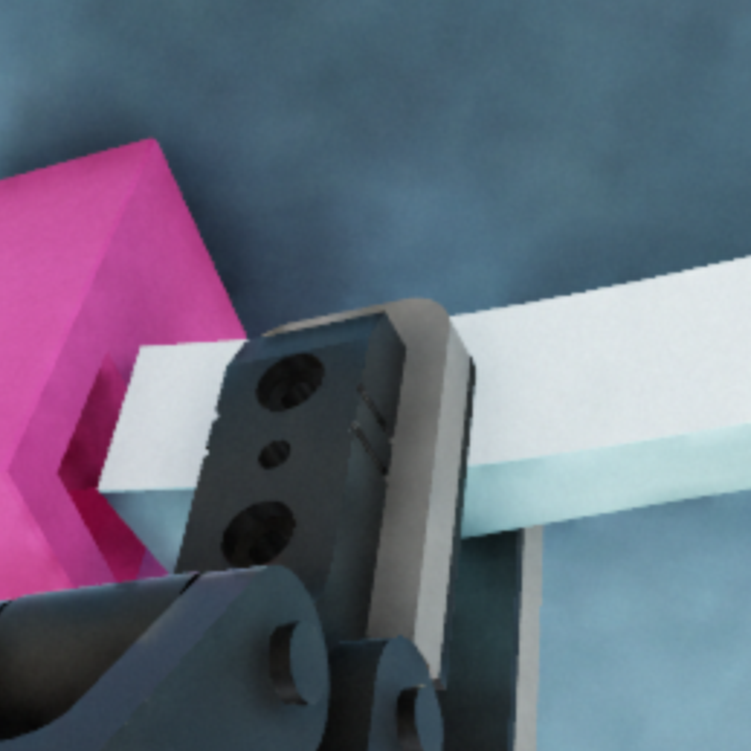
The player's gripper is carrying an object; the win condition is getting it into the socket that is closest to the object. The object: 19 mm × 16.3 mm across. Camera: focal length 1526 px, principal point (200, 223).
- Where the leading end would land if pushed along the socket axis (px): (143, 466)
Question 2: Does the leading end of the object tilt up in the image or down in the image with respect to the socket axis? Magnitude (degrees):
Up, 0.5°
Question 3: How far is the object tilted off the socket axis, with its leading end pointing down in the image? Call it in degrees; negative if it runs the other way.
-0.5
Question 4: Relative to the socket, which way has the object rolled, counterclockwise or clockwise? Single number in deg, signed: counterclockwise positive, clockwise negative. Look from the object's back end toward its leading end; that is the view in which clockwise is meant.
10.6
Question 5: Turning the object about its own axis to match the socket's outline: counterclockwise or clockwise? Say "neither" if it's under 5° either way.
Clockwise
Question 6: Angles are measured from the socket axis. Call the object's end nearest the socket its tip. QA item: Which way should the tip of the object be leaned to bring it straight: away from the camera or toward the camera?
The tip should be leaned 7.1° toward the camera.
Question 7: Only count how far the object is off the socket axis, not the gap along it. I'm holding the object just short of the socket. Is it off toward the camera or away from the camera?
It's off away from the camera.
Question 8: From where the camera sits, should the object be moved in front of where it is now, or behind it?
in front
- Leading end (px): (159, 463)
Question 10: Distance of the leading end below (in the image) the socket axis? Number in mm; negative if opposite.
-0.1
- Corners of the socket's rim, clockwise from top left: (107, 349), (170, 472), (128, 603), (56, 472)
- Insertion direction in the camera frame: [-0.91, 0.23, 0.35]
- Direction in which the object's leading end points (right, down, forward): [-0.86, 0.23, 0.46]
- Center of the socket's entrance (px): (117, 472)
